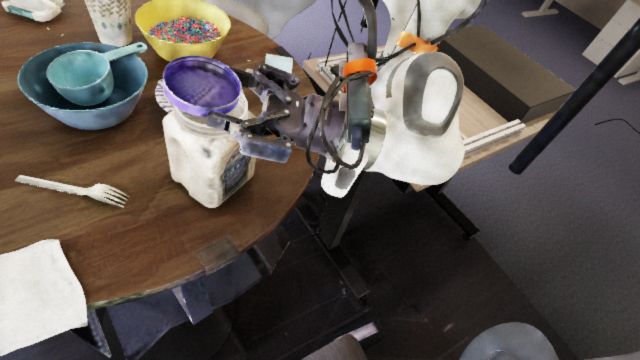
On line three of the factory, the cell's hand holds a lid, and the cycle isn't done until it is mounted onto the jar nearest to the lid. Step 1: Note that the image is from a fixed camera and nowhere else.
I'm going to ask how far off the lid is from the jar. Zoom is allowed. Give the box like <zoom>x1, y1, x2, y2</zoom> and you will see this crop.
<zoom>140, 30, 290, 180</zoom>
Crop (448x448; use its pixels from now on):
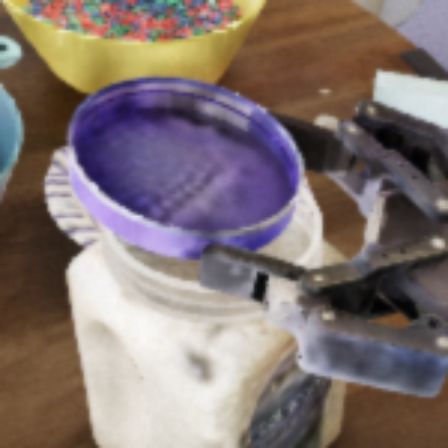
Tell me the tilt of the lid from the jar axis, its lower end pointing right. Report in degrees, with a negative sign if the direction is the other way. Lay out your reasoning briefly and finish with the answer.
Lower end at [186, 181]
10 mm back along its center line: [188, 163]
If it were straight, that would be at [185, 161]
The difference has a component of 3.5 px right
At about 2.55 px/mm, that's 3.5 / 2.55 = 1.4 mm
Its top leans asin(1.4 / 10) = 8° that way, so its lower end points left
Answer: -8
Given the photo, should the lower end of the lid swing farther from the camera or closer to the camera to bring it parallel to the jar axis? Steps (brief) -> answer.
If it were straight, the lid would be seen about 52° from end-on
It's seen about 48° from end-on
Its top leans 52 - 48 = 4° closer to the camera, so its lower end points farther from the camera
Answer: Closer
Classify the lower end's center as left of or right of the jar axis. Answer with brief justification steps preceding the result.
Lower end at [186, 181], jar at [214, 215]
Gap along the axis ≈ 14.4 mm
Pushed straight on, it lands at [187, 208]
Its miss has a component of 27.7 px left
Scale that way ≈ 2.44 px/mm
Offset = 27.7 / 2.44 = 11.4 mm
Answer: Left
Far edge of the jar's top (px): [212, 149]
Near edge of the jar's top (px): [217, 288]
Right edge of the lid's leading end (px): [295, 196]
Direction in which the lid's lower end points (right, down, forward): [-0.35, 0.56, 0.75]
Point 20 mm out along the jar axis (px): [214, 177]
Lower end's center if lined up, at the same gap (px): [214, 188]
